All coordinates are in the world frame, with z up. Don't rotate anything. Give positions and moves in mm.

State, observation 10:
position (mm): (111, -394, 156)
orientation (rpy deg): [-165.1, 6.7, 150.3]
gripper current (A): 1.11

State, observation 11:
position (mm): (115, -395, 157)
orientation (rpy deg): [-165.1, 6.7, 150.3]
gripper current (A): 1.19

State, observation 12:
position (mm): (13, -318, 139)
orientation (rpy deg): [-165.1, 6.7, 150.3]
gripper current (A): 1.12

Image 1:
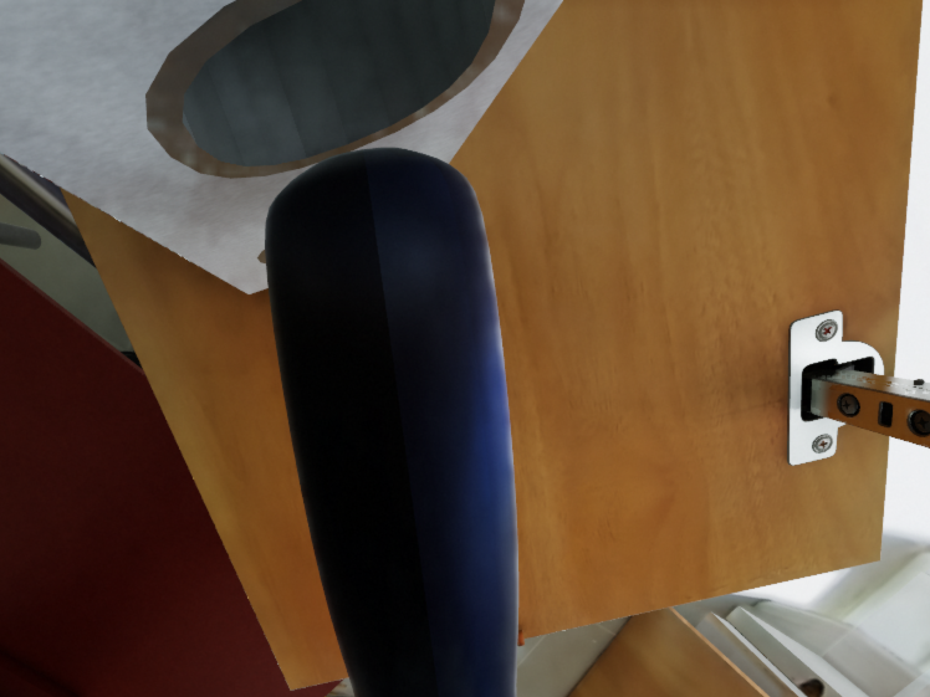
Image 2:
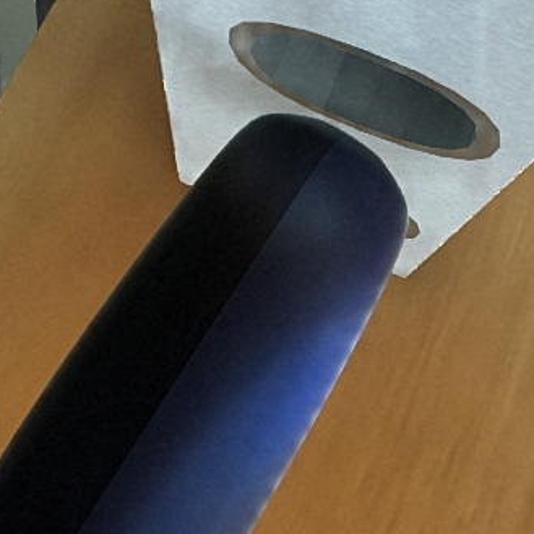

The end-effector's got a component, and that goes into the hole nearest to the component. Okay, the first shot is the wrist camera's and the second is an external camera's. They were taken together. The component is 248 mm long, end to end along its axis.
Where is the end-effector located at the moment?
(13, -318, 139)
